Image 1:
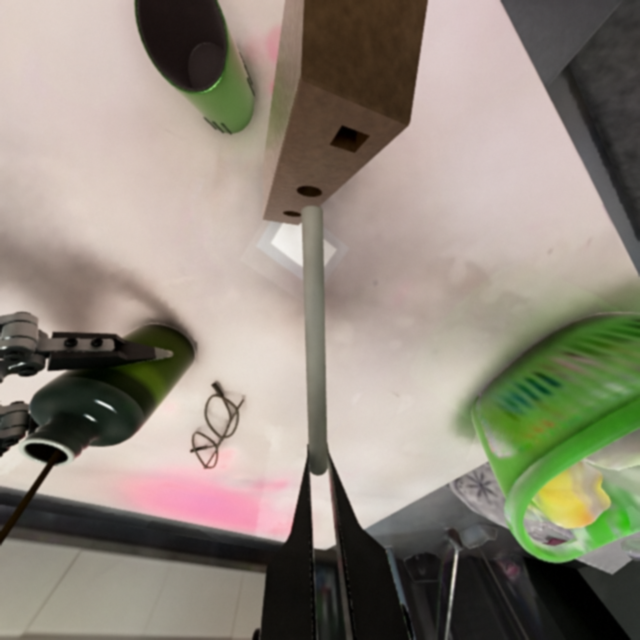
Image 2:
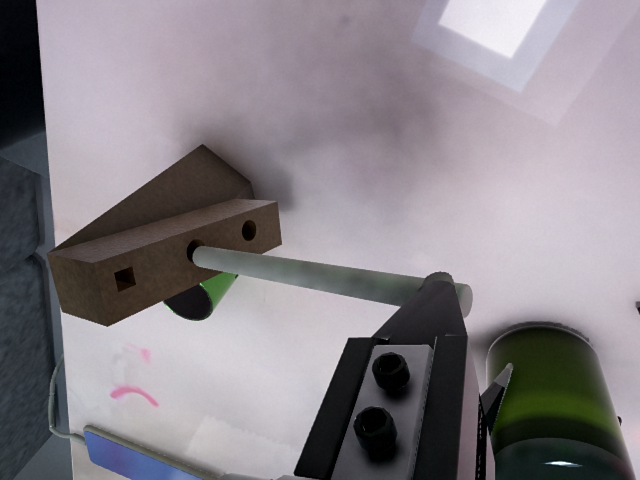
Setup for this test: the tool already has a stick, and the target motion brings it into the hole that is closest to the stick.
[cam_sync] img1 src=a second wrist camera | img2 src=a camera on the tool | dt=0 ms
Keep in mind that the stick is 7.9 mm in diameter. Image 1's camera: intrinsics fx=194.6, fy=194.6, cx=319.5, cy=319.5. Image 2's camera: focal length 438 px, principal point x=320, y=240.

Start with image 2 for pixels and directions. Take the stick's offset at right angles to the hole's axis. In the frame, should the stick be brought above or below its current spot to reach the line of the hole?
Above
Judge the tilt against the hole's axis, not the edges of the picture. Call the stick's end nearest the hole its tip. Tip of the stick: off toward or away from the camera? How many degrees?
Away, 8°
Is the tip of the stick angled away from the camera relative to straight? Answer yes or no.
yes
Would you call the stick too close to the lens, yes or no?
Yes
